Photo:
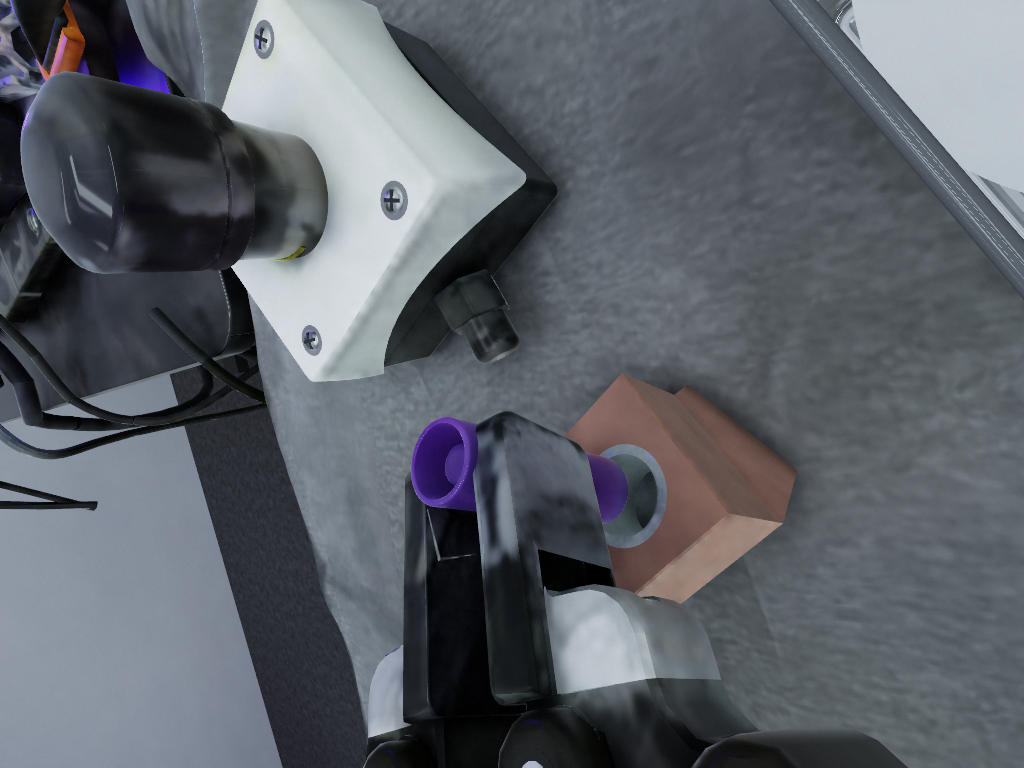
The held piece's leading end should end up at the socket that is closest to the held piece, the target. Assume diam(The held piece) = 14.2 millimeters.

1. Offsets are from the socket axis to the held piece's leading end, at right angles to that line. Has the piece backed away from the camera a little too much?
Yes
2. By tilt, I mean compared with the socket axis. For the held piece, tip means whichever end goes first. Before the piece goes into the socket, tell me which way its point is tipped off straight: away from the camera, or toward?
Away
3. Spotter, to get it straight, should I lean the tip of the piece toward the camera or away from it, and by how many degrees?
Toward the camera, 5°
